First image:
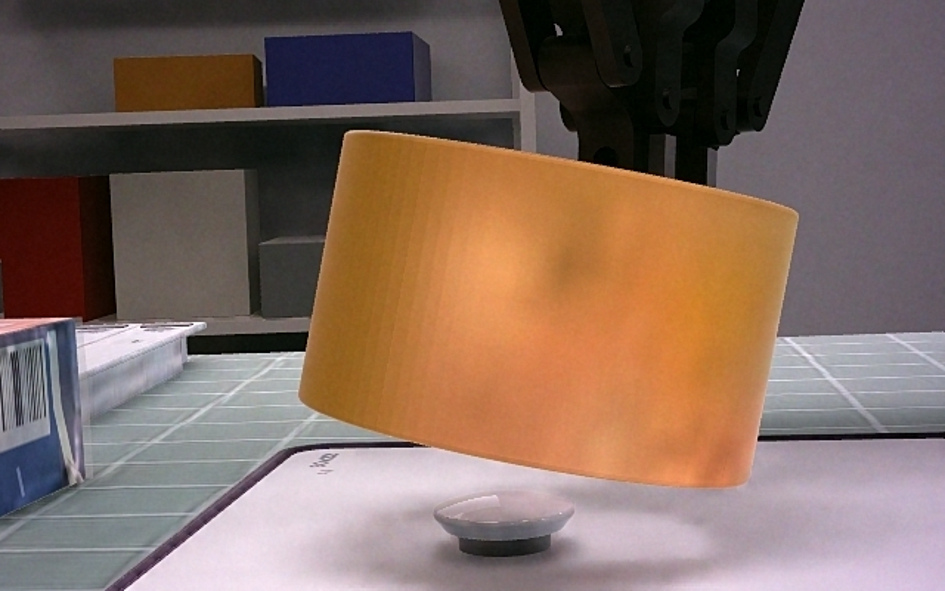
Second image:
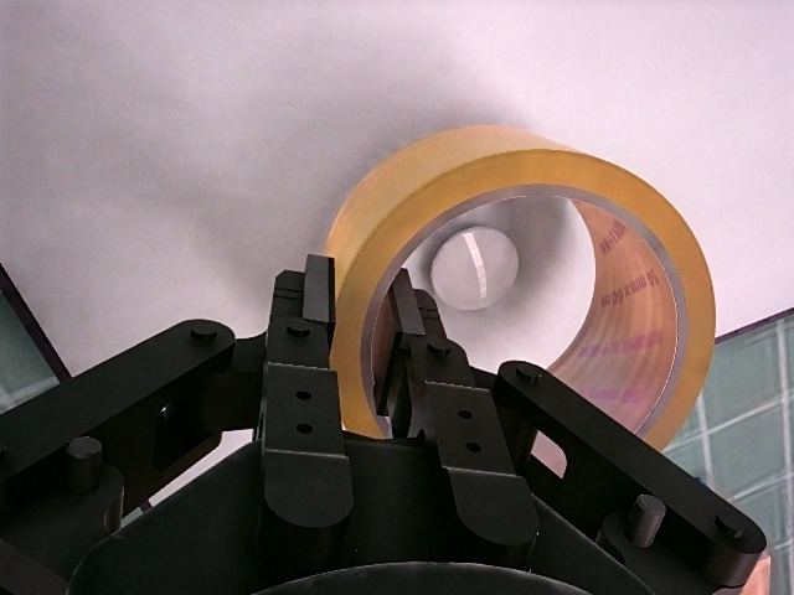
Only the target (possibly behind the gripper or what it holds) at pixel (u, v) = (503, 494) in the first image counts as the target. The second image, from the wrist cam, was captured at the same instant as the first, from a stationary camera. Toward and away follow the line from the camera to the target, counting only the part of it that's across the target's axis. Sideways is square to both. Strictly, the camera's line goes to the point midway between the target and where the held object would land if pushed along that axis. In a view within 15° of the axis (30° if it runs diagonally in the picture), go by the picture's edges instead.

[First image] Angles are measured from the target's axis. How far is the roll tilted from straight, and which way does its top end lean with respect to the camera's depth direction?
3 degrees, top end away from the camera

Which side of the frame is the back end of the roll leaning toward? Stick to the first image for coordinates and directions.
Right

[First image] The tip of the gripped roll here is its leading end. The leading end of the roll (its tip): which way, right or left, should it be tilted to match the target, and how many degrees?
Right, 12°

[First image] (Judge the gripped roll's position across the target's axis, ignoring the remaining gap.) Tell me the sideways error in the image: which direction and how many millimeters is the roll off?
Right, 4.4 mm

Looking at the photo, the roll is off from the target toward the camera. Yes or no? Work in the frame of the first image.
No

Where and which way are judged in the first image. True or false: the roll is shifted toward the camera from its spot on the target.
False
